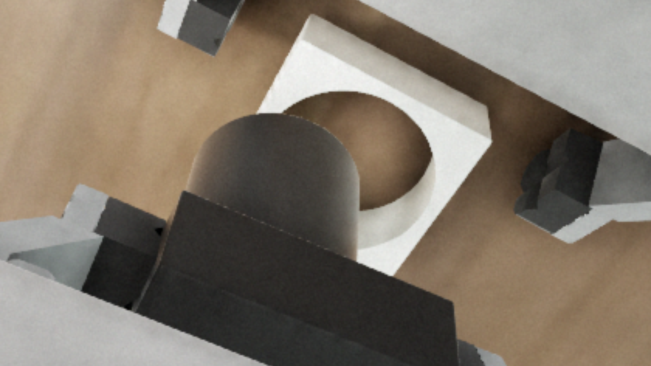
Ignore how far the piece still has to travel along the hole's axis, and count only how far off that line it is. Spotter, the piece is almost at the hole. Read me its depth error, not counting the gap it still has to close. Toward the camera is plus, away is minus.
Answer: +3 mm
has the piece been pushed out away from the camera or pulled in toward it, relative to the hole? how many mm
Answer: pulled in toward the camera, 3 mm
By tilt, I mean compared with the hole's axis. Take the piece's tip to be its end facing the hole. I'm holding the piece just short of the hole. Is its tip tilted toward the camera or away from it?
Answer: Toward the camera.
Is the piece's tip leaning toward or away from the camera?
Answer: It's leaning toward the camera.
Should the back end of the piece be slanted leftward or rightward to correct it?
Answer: It should be slanted leftward.
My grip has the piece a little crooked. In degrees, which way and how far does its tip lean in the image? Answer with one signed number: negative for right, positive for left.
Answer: 5°
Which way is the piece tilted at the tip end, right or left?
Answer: Left
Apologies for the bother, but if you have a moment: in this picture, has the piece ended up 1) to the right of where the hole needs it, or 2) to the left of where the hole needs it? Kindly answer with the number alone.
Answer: 2
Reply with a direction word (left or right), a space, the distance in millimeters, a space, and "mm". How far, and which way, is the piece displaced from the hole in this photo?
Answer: left 14 mm
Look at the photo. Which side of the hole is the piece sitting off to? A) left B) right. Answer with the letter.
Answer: A
